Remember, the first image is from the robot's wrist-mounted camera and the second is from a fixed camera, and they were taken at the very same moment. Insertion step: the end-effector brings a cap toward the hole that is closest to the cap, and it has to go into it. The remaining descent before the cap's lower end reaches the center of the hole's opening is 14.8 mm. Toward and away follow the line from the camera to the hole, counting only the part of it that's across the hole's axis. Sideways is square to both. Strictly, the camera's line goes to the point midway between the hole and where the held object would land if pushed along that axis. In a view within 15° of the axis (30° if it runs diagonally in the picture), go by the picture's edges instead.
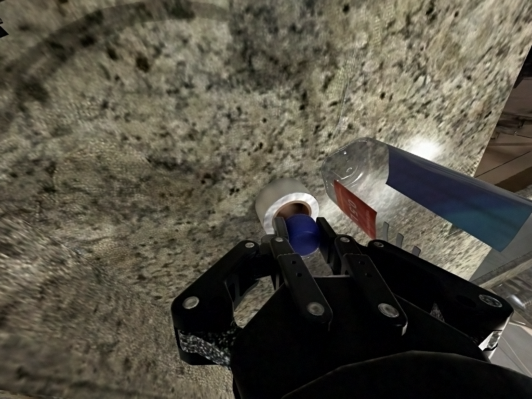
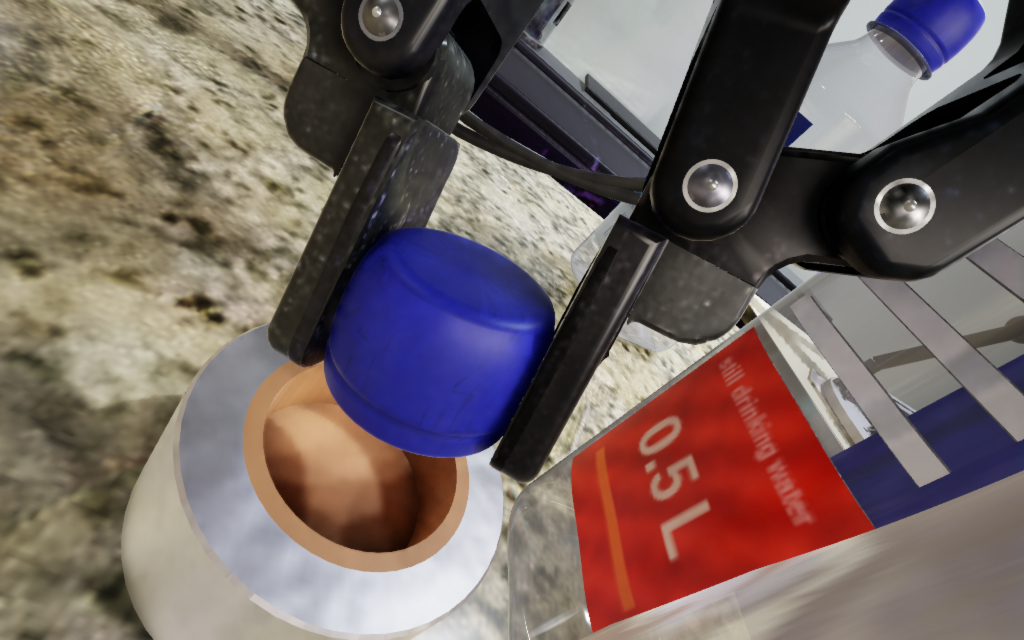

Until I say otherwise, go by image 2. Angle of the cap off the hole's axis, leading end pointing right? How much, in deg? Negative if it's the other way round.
15

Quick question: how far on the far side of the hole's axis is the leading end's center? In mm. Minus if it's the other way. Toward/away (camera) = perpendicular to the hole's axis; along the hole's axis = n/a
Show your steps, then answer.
Image 2: leading end at [418, 390], hole at [370, 447]
Image 1: leading end at [298, 227], hole at [292, 218]
Let g be the gap along the axis, d the offset away from image 2's camera, and s the offset to the right in image 2
s ≈ -0.7 mm
In image 2 it looks 11.1 mm out along the axis: 0.65 g + 0.76 d = 11.1
In image 1 it looks 9.4 mm out along the axis: 0.72 g - 0.59 d + 0.35 s = 9.4
Solving: g = 14.9 mm, d = 1.9 mm
Answer: 1.9

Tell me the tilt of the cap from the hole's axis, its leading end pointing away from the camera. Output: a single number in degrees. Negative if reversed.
-4
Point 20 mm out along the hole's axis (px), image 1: [301, 232]
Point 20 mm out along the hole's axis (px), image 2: [434, 380]
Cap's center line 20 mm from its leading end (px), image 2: [467, 285]
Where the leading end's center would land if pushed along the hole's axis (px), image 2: [373, 438]
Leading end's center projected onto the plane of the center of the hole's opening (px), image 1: [291, 216]

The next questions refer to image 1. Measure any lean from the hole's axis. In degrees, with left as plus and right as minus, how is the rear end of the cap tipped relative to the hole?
+11°

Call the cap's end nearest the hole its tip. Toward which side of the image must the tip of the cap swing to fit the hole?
Left
